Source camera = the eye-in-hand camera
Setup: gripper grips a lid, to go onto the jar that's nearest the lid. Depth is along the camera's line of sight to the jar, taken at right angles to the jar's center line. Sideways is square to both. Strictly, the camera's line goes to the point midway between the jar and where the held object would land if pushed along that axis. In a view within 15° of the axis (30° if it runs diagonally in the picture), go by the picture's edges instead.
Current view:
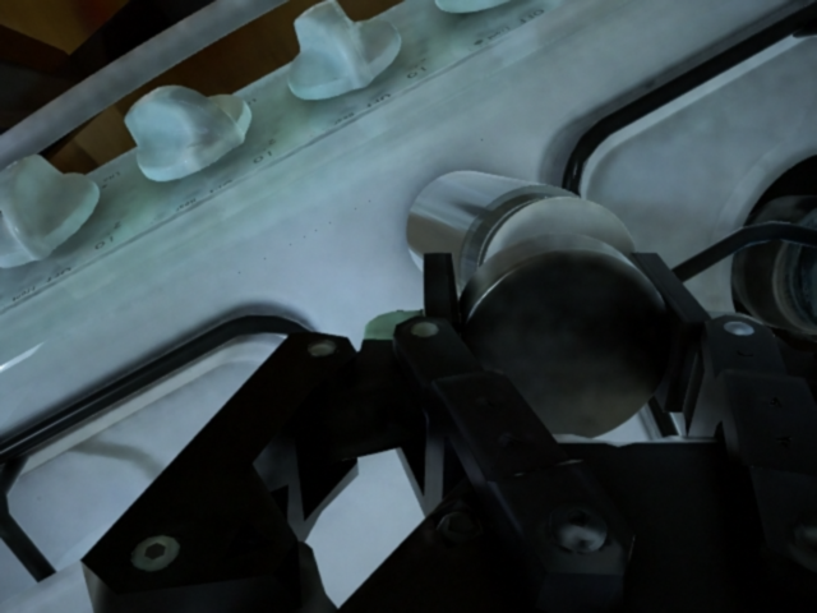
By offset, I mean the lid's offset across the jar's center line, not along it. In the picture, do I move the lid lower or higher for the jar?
Move it higher in the picture.
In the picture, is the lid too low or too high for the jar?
It's too low in the picture.
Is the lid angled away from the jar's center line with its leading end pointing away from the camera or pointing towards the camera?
Away
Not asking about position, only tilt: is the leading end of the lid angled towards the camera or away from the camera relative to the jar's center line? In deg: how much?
Away, 5°
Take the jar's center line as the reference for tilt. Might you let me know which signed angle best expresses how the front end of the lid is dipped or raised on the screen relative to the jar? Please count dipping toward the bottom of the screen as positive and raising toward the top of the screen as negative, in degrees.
-11°
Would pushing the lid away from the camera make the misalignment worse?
No
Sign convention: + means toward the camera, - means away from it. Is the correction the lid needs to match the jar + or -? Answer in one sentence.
The correction is -.
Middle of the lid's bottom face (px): (551, 327)
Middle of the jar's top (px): (565, 281)
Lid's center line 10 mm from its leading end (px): (560, 345)
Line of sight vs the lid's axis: 26°
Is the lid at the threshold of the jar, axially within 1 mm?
No
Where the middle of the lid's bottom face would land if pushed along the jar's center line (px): (528, 311)
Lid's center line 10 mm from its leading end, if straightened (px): (569, 340)
